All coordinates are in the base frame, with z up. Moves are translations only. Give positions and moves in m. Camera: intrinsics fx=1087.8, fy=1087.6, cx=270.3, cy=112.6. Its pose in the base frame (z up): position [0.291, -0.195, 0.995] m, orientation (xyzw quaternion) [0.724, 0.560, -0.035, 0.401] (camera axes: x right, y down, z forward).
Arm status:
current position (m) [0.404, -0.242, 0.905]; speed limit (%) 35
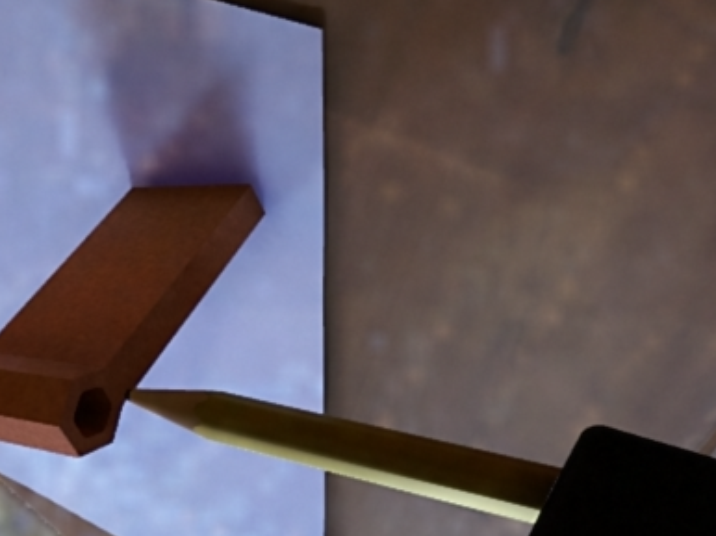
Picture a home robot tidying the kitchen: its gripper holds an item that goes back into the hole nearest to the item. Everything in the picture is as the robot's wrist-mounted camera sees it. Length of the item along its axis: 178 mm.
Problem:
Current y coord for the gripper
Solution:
-0.242
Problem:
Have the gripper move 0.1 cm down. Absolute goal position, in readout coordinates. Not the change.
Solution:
[0.404, -0.242, 0.904]
